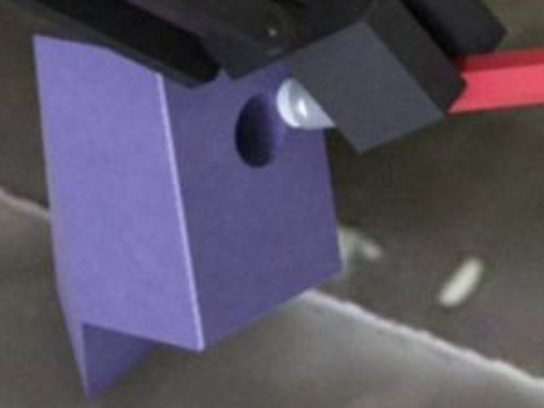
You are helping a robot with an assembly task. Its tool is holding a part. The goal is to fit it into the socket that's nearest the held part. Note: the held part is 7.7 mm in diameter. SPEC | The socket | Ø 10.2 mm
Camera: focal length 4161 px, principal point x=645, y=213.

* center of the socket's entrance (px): x=261, y=130
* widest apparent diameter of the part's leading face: 50 px
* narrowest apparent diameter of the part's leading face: 32 px
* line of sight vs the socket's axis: 48.1°
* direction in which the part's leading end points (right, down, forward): [-0.81, 0.07, 0.59]
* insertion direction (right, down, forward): [-0.79, -0.16, 0.60]
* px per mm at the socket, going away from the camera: 5.0
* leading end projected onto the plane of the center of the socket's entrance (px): x=285, y=101
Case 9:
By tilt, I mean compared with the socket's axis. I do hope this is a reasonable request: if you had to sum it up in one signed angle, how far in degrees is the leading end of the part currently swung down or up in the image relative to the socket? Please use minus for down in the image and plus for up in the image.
-12.9°
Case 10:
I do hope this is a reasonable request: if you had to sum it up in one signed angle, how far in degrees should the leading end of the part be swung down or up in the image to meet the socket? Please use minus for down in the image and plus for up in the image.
+12.9°
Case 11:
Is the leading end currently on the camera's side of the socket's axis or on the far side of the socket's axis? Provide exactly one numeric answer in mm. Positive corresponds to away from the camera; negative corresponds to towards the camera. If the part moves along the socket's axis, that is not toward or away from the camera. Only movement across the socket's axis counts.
3.8
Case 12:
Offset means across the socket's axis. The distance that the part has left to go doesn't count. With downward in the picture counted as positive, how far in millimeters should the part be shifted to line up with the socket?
+4.4 mm
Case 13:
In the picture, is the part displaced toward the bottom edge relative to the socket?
No
